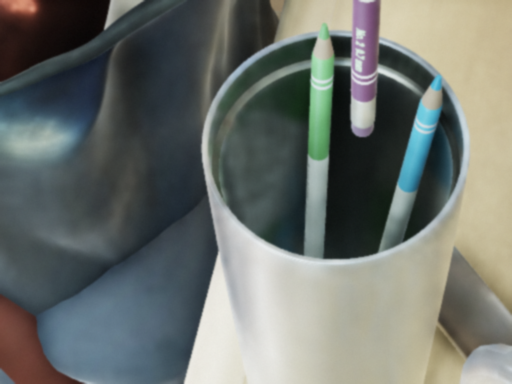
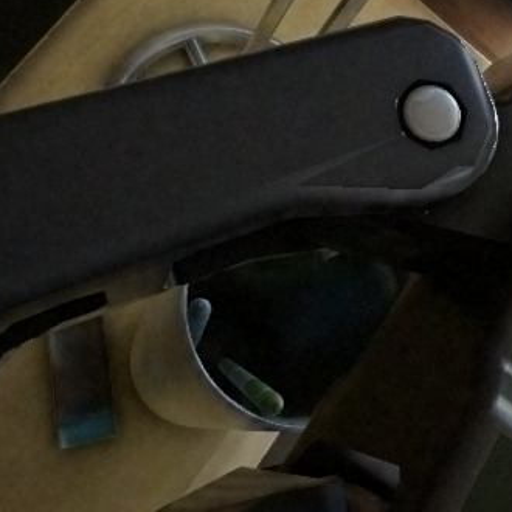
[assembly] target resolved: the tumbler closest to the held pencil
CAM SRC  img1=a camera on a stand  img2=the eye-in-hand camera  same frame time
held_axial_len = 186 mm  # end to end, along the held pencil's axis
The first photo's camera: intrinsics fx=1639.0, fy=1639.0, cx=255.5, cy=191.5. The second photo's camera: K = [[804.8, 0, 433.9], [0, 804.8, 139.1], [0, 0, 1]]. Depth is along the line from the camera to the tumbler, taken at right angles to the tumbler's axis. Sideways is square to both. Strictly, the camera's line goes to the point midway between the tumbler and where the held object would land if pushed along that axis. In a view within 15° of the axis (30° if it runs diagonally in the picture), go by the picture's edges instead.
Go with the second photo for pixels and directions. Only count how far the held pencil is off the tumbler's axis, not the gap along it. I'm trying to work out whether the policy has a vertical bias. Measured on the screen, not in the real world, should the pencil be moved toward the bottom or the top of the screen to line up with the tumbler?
Bottom
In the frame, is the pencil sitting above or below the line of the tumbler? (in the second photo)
Above
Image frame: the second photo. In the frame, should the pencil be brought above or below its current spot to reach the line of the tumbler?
Below
